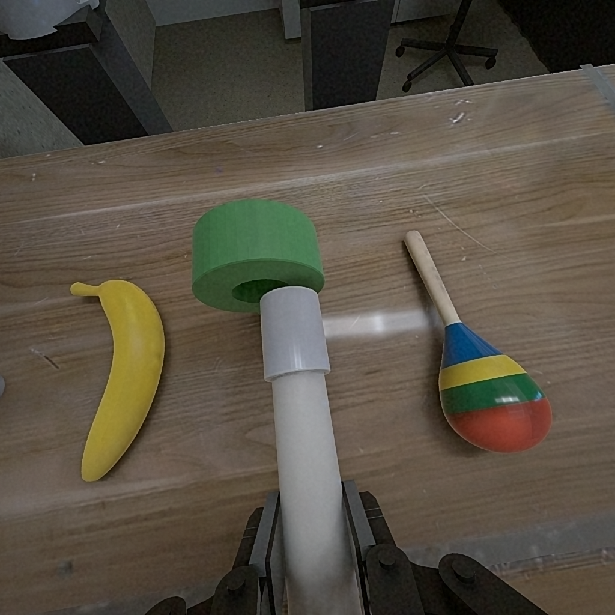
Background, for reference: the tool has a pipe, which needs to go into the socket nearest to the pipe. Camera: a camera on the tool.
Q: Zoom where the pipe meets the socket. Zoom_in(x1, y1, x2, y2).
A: zoom_in(160, 220, 510, 570)
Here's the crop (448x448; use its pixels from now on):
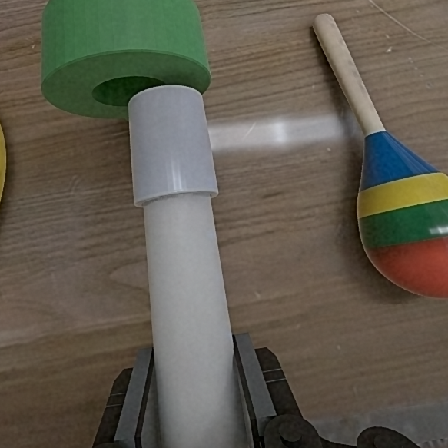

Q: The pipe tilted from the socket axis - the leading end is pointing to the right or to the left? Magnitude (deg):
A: 1° right

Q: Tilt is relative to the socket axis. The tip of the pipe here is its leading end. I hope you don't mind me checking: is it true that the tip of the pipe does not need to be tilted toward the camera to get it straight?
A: No

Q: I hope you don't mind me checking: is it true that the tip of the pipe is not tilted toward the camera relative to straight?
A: Yes

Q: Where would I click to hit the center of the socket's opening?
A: [131, 92]

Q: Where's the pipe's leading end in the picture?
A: [165, 102]

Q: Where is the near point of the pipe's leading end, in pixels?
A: [165, 84]

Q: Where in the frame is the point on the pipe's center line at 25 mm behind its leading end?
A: [171, 155]

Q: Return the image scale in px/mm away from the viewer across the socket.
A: 0.9

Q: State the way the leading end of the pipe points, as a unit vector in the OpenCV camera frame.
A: [-0.13, -0.91, 0.40]

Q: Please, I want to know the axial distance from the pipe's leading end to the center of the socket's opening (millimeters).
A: 6.8

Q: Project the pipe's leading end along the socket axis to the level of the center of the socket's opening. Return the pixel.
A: [164, 89]

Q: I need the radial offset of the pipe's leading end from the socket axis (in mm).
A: 15.2
